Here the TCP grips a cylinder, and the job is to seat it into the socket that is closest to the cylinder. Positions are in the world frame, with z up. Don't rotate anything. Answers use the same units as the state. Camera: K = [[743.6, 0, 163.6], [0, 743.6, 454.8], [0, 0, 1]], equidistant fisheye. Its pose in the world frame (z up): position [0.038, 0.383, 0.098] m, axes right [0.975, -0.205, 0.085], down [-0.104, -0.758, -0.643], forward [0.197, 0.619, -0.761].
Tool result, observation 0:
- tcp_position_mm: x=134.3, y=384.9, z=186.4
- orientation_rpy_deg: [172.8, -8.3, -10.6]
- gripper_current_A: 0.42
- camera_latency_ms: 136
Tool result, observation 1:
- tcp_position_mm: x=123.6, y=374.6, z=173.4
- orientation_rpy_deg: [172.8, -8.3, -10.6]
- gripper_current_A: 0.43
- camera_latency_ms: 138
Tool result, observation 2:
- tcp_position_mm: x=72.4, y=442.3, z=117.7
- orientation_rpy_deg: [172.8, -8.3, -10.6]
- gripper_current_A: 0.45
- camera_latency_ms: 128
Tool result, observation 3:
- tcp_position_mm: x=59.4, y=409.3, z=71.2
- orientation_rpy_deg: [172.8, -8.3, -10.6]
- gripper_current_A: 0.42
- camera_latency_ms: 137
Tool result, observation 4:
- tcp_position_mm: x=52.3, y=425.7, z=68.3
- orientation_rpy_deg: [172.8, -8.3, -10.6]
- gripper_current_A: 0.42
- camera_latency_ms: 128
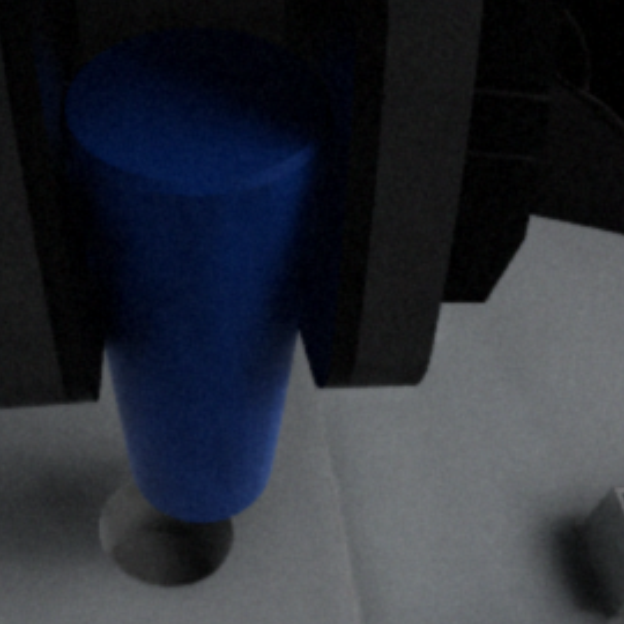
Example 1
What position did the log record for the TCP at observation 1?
x=123.6, y=374.6, z=173.4

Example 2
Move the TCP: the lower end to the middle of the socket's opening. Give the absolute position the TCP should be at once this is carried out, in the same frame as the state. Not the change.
x=49.6, y=426.1, z=54.3

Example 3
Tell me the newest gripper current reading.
0.42 A
